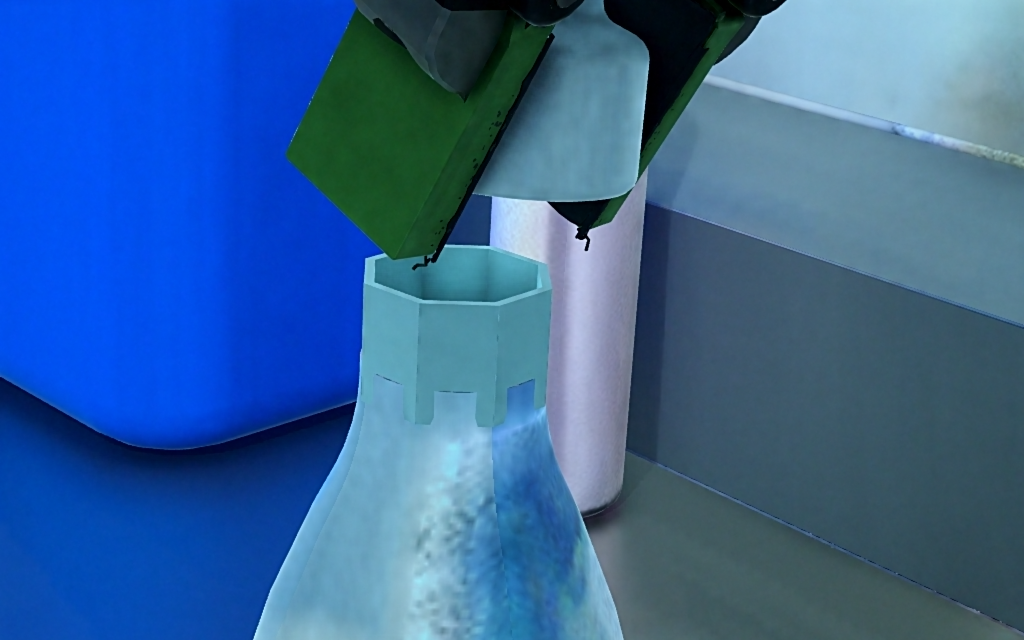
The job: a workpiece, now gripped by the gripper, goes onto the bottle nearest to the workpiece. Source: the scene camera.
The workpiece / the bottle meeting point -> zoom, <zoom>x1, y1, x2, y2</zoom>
<zoom>240, 30, 710, 500</zoom>
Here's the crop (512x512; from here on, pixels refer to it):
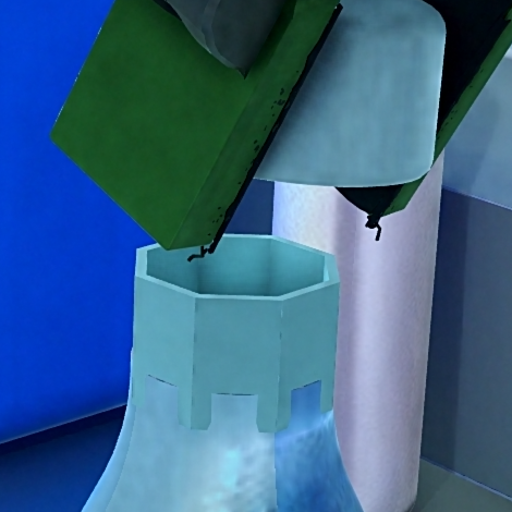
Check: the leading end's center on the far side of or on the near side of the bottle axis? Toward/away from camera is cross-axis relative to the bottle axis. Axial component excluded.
Near side
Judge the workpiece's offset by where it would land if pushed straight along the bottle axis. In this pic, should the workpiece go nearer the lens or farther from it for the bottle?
Farther
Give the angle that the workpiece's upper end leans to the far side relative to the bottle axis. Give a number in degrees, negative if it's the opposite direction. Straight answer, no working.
+5.2
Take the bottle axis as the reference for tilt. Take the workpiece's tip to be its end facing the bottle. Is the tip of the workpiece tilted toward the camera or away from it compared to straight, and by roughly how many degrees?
Toward the camera, 5.2°
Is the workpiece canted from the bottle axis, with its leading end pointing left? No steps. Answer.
Yes
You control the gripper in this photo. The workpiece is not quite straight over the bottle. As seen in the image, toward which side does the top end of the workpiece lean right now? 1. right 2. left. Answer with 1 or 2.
1
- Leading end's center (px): (294, 159)
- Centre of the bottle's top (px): (237, 264)
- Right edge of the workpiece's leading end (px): (430, 173)
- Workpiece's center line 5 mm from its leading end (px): (298, 120)
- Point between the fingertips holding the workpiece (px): (244, 189)
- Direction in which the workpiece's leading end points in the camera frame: [-0.10, 0.96, 0.26]
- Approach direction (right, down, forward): [-0.05, 0.94, 0.35]
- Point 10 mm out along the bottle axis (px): (240, 193)
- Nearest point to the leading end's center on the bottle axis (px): (243, 130)
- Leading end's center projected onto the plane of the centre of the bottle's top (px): (286, 299)
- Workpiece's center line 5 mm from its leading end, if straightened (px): (296, 121)
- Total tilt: 6.0°
